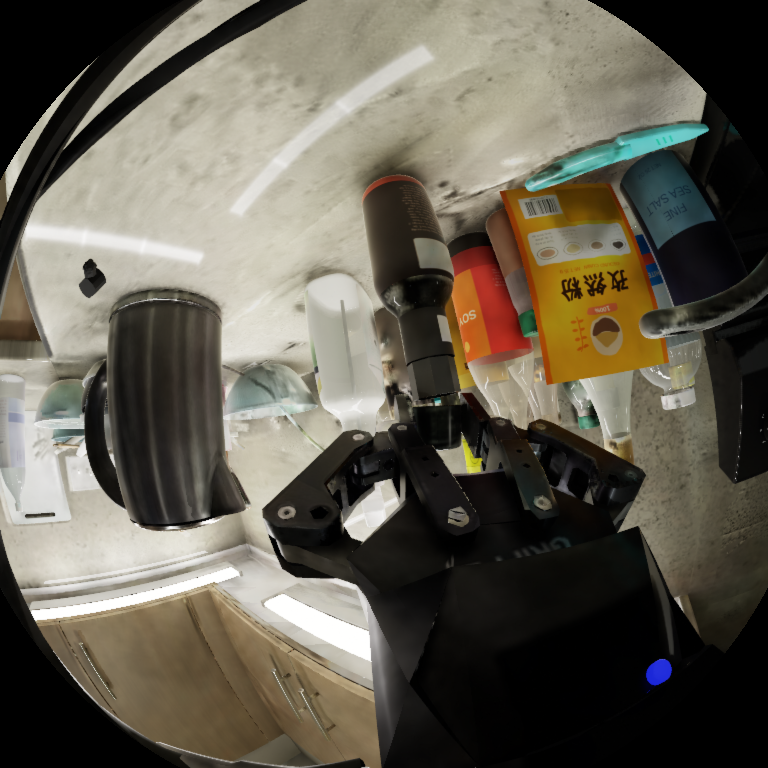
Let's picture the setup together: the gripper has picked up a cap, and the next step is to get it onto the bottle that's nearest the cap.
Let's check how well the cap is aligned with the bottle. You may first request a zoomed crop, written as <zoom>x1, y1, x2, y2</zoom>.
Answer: <zoom>370, 360, 480, 470</zoom>
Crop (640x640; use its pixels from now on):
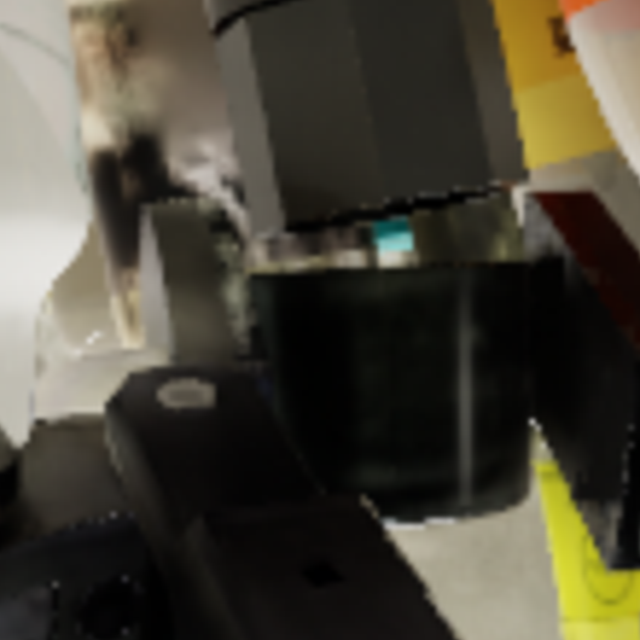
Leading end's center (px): x=364, y=266
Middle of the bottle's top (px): x=391, y=211
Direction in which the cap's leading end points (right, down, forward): [-0.04, -1.00, 0.06]
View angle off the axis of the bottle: 86 deg
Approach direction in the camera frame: [-0.17, -0.98, 0.14]
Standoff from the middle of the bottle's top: 4.9 mm
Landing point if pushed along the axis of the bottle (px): x=355, y=218
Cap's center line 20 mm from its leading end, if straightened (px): x=400, y=462
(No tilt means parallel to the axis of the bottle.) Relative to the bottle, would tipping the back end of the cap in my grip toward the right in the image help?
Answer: Yes
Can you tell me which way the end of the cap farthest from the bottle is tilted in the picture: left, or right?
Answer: Left
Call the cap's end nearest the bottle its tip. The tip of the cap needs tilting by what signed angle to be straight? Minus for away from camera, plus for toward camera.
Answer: -3°
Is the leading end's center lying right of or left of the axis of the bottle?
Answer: Left
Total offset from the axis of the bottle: 3.7 mm
